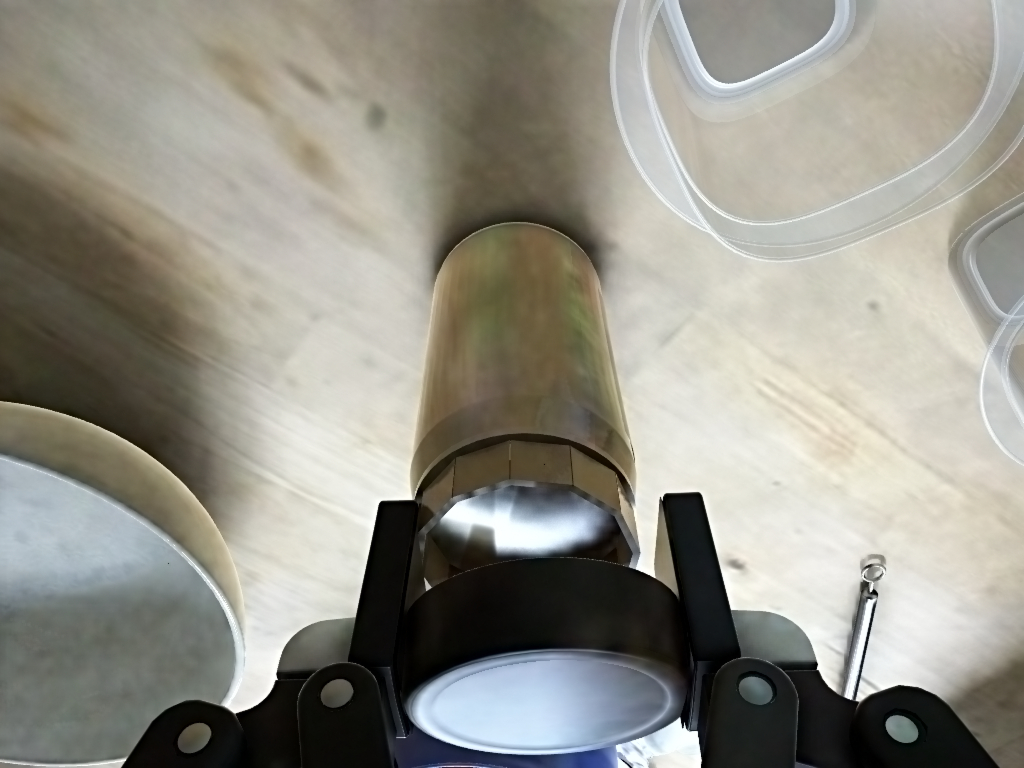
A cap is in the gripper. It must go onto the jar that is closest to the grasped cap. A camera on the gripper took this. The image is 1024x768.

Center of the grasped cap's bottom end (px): (543, 623)
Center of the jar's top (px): (525, 564)
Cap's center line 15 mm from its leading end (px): (548, 709)
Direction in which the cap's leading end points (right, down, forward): [-0.03, -0.73, 0.68]
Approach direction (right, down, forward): [0.00, -0.58, 0.81]
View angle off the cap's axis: 63 deg
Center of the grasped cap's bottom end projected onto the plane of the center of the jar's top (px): (541, 564)
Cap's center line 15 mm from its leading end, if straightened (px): (546, 700)
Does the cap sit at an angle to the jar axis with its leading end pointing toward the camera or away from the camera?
Toward
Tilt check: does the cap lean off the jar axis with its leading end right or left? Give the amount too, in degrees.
Left, 2 deg
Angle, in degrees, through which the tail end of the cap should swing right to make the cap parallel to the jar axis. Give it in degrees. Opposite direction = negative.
-2
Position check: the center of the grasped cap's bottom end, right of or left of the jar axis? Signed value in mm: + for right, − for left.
3.1
